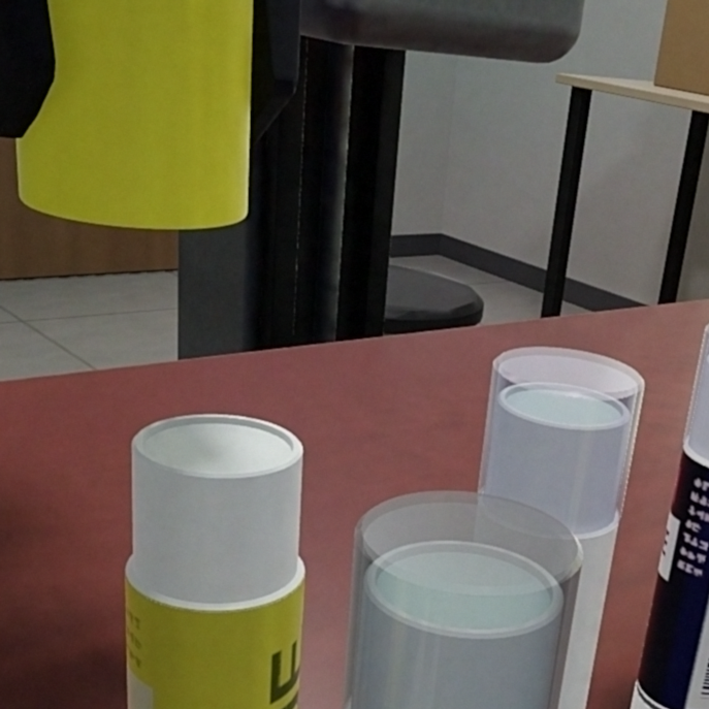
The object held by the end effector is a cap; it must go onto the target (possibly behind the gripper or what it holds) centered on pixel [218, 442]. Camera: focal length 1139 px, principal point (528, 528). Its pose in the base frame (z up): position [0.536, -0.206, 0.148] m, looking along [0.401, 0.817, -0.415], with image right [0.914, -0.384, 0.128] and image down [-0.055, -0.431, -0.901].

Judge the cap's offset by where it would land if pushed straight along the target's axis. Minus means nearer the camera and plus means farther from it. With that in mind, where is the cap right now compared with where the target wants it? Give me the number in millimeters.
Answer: -6.3 mm
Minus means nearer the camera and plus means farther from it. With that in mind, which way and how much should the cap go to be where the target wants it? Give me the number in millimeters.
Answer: +6.3 mm
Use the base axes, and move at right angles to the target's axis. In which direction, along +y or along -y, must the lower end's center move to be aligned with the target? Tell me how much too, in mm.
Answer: 5.0 mm +y
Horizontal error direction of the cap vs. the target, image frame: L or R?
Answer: L
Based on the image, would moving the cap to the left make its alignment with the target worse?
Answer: Yes
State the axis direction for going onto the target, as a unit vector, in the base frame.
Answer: [0.00, 0.00, -1.00]
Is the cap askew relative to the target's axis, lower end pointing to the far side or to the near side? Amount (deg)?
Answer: 0.3° to the far side
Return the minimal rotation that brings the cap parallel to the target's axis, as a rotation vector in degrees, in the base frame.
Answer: [0, 0, 0]
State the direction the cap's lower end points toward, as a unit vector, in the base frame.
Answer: [0.00, 0.01, -1.00]
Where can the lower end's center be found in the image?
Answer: (136, 205)
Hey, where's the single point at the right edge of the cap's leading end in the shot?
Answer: (246, 214)
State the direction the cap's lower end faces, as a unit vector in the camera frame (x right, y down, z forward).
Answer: [-0.13, 0.90, 0.42]
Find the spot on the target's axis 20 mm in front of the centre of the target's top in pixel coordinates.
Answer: (221, 297)
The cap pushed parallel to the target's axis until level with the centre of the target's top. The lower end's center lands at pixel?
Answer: (140, 458)
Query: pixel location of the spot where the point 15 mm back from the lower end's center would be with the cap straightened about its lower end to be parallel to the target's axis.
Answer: (134, 68)
